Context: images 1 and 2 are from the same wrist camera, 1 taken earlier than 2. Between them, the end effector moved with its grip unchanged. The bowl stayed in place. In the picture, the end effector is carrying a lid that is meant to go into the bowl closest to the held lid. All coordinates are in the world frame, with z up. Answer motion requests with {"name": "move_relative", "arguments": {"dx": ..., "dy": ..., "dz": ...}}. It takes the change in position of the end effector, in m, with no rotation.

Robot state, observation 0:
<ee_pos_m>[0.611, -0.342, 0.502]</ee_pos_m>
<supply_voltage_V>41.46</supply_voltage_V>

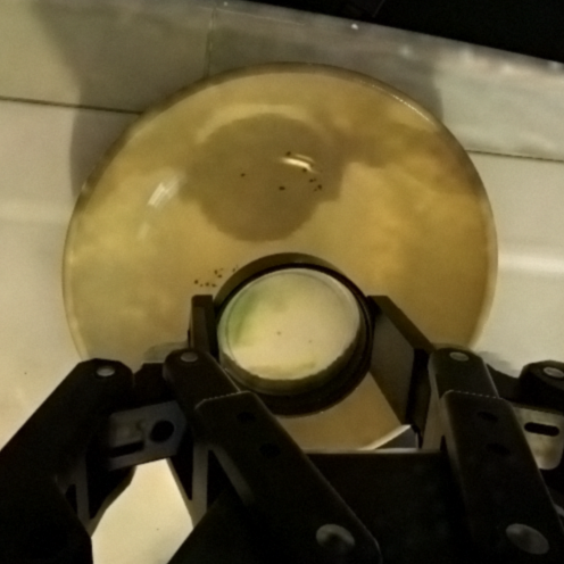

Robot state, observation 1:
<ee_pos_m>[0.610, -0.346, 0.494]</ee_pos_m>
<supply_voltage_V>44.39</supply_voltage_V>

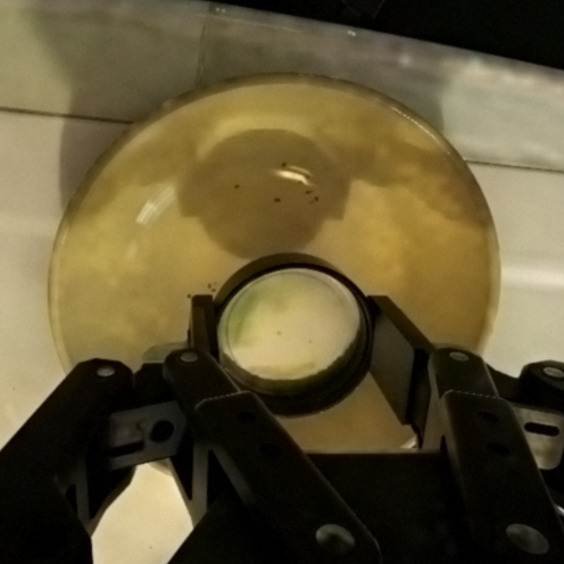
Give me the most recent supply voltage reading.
44.39 V
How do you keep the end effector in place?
{"name": "move_relative", "arguments": {"dx": 0.000, "dy": 0.000, "dz": 0.000}}
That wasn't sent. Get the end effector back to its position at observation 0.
{"name": "move_relative", "arguments": {"dx": 0.001, "dy": 0.004, "dz": 0.008}}
